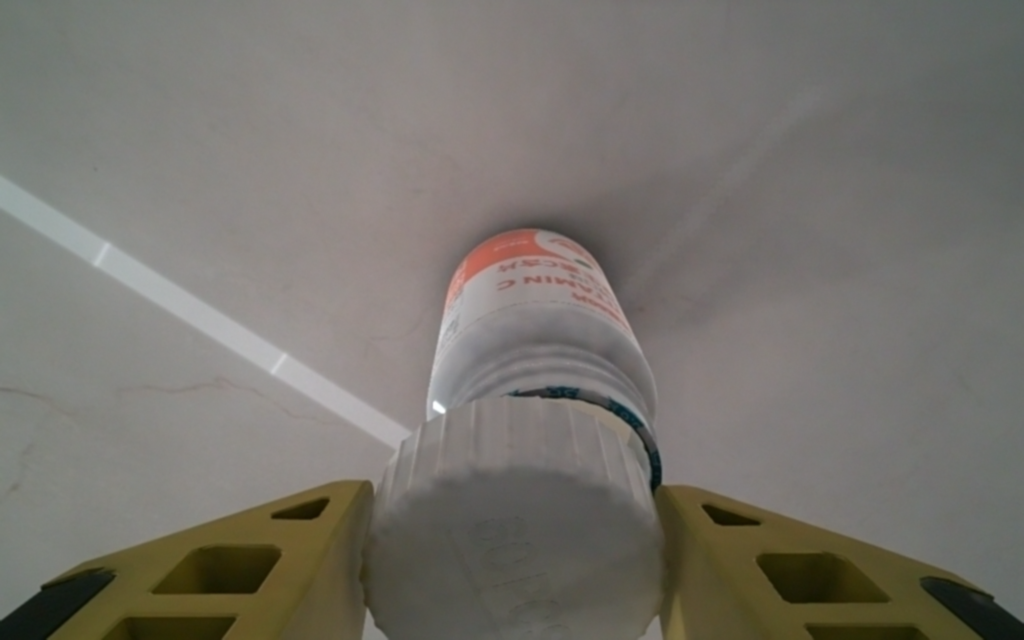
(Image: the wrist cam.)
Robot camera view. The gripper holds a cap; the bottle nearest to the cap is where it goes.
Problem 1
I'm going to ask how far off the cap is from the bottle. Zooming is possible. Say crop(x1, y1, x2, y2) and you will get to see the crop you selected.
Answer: crop(310, 180, 770, 640)
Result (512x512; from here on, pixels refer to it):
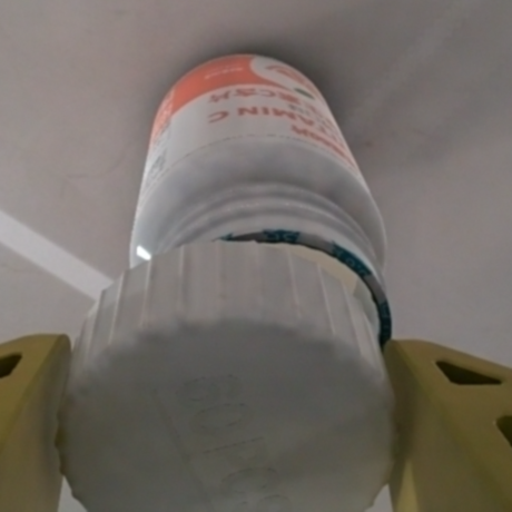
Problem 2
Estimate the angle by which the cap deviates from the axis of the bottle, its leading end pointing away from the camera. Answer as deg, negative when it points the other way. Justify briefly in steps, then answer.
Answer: Leading end at (226, 367)
10 mm back along its center line: (227, 422)
If it were straight, that would be at (228, 421)
The difference has a component of 1.1 px away from the camera
At about 6.06 px/mm, that's 1.1 / 6.06 = 0.2 mm
Its back end leans asin(0.2 / 10) = 1° that way, so its leading end points towards the camera
=> -1
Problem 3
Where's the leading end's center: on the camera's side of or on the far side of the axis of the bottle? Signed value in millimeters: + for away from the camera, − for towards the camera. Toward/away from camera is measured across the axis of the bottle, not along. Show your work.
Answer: Leading end at (226, 367), bottle at (269, 340)
Gap along the axis ≈ 3.3 mm
Pushed straight on, it lands at (225, 352)
Its miss has a component of 8.2 px away from the camera
Scale that way ≈ 5.64 px/mm
Offset = 8.2 / 5.64 = 1.5 mm
=> 1.5
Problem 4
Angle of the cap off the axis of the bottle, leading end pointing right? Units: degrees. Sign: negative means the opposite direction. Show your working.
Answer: Leading end at (226, 367)
10 mm back along its center line: (227, 422)
If it were straight, that would be at (228, 421)
The difference has a component of 0.9 px left
At about 7.93 px/mm, that's 0.9 / 7.93 = 0.1 mm
Its back end leans asin(0.1 / 10) = 1° that way, so its leading end points right
=> 1
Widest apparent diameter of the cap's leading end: 302 px
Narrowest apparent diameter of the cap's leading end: 237 px
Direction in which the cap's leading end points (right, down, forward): [-0.02, -0.42, 0.91]
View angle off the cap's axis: 42 degrees
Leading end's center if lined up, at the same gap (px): (271, 355)
